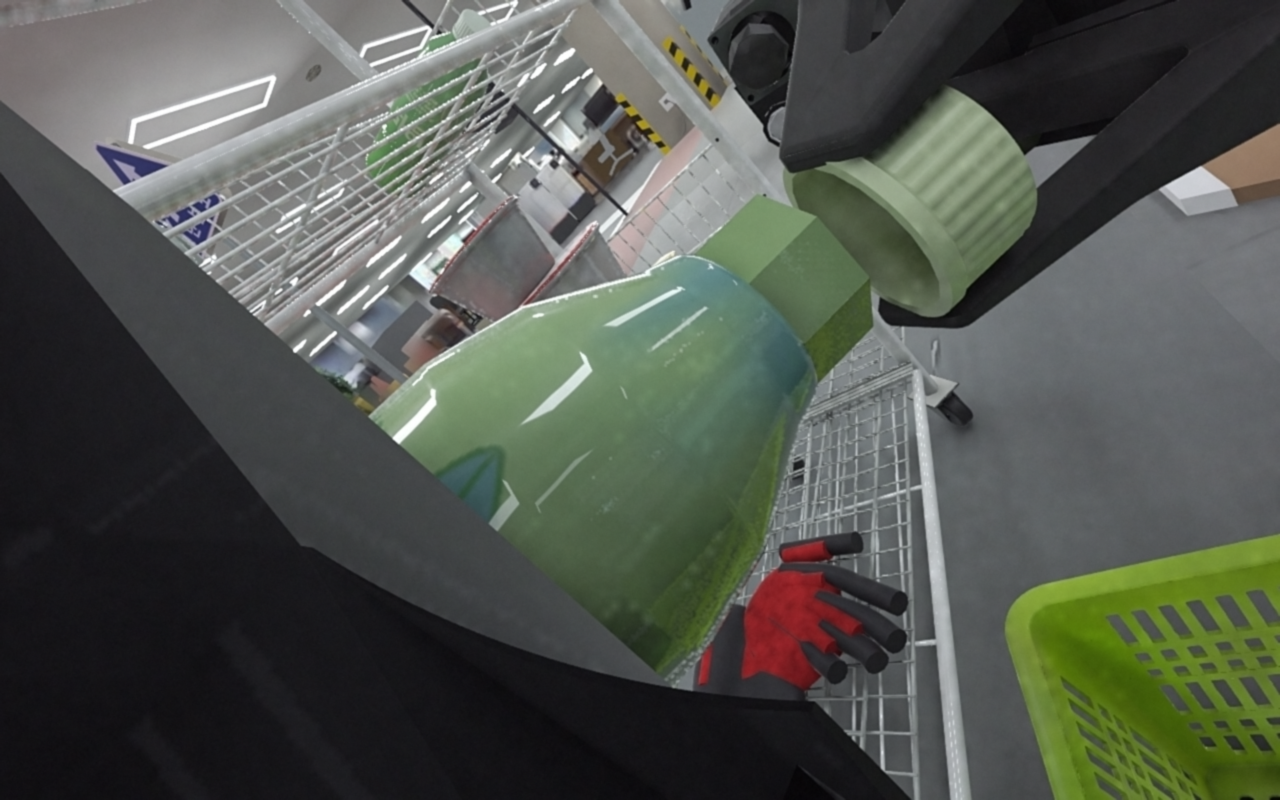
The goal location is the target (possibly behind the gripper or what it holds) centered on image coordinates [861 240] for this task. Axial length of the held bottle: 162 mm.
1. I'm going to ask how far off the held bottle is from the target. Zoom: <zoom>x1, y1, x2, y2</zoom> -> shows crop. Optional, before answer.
<zoom>390, 100, 1020, 730</zoom>
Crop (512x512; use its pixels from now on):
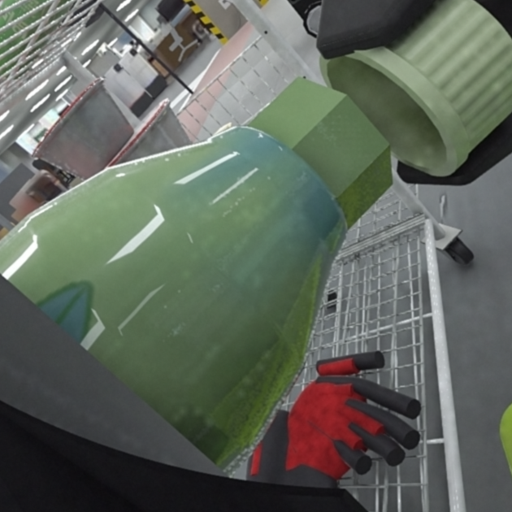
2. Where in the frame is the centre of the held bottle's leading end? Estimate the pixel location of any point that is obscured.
(333, 137)
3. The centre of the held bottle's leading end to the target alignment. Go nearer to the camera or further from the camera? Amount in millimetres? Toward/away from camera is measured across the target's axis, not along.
Further, 2.0 mm
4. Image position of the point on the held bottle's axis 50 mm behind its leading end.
(137, 334)
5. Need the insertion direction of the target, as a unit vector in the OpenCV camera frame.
[0.69, -0.71, -0.12]
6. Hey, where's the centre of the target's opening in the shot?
(383, 113)
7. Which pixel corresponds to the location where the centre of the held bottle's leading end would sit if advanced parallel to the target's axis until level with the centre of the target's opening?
(372, 98)
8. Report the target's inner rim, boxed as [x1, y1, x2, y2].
[327, 56, 448, 167]
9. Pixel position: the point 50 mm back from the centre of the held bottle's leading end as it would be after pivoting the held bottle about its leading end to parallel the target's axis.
(150, 325)
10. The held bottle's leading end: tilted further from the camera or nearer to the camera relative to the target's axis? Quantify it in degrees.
Further, 13°
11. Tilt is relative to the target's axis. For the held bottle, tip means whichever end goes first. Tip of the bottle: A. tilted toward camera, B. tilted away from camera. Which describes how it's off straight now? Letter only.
B
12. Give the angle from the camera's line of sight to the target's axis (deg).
71°
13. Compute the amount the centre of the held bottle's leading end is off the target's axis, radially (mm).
4.0 mm
